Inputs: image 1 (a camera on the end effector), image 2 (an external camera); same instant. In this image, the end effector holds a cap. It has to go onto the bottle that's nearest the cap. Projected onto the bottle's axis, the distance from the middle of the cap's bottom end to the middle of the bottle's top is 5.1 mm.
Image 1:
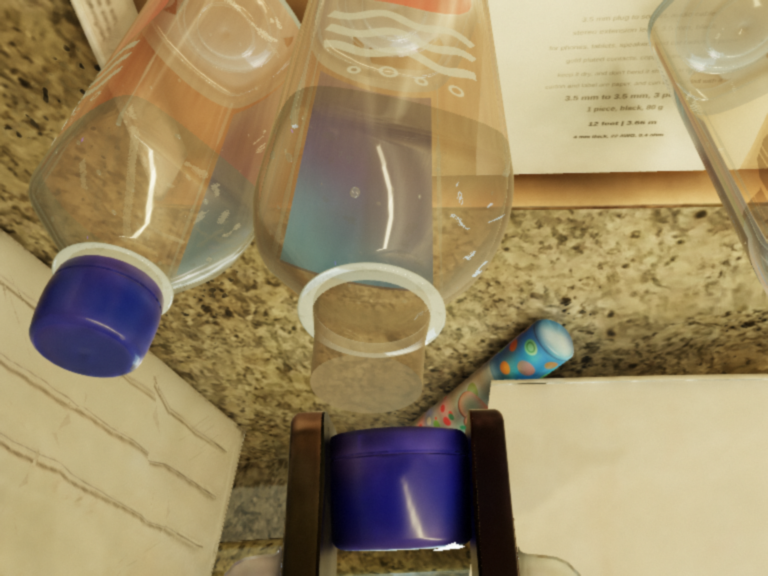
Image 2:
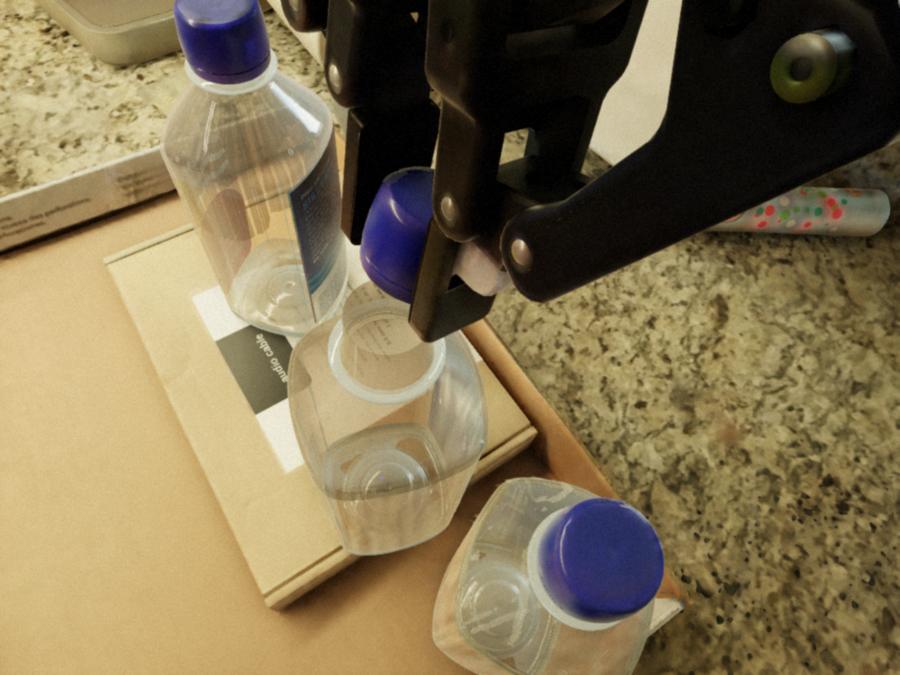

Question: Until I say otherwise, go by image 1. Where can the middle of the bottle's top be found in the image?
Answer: (365, 386)
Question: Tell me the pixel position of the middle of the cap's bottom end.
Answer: (397, 436)
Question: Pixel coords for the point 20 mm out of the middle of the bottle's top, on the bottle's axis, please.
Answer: (359, 481)
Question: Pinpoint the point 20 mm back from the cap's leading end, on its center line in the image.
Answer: (401, 537)
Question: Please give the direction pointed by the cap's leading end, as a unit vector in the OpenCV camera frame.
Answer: [-0.04, -0.93, 0.36]
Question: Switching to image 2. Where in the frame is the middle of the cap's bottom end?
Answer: (414, 267)
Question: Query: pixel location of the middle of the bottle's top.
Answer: (387, 314)
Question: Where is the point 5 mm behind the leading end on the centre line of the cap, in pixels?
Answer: (420, 253)
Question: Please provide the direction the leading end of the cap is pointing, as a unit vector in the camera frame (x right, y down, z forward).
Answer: [-0.33, 0.65, 0.68]
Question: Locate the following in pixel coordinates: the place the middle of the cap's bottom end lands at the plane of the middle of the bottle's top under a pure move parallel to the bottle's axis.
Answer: (414, 278)
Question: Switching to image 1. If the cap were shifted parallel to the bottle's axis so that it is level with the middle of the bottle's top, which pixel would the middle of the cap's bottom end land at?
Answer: (397, 415)
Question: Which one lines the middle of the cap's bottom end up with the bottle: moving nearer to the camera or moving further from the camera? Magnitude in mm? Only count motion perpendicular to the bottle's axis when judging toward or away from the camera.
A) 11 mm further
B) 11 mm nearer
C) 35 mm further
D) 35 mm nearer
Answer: B
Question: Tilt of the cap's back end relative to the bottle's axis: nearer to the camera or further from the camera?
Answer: further
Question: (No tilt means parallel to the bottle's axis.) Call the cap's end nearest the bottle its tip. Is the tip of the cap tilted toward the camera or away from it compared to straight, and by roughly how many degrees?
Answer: Toward the camera, 19°
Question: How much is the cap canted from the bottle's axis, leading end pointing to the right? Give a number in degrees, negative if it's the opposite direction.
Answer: -5
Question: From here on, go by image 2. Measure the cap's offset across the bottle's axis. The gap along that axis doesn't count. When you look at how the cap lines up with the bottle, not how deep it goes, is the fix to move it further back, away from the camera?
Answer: No
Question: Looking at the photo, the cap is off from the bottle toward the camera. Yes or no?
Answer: No
